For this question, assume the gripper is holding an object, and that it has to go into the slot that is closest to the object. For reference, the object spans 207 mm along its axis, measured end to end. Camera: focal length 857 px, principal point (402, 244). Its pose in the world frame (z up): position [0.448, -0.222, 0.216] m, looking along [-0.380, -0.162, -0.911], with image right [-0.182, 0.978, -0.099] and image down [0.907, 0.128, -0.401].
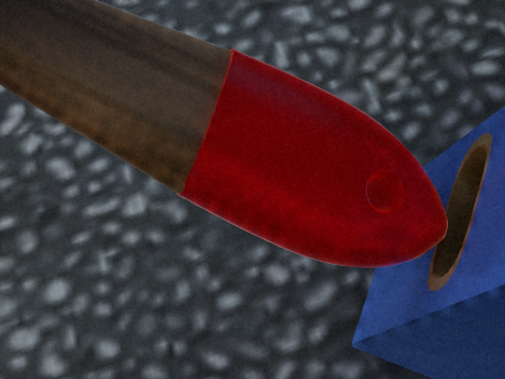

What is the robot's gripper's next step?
Swing the object's tail end 10.4 degrees away from the viewer, pivoting on its leading end. Move the object 5 mm toward the top of the picture and 1 mm toward the viewer. Then slide it straight in.

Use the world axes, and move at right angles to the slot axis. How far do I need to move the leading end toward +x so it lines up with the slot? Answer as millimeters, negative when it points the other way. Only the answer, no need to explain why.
-4

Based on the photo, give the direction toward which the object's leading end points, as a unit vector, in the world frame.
[0.02, 0.76, -0.65]

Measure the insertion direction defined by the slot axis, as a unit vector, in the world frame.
[0.08, 0.86, -0.50]
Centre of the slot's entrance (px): (459, 210)
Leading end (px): (441, 233)
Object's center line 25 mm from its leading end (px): (326, 178)
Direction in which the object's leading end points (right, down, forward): [0.81, 0.37, 0.46]
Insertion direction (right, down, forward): [0.88, 0.39, 0.29]

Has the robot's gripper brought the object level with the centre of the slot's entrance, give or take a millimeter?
Yes
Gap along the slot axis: 1 mm
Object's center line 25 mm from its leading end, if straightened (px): (318, 178)
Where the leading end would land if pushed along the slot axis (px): (445, 235)
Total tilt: 10.5 degrees
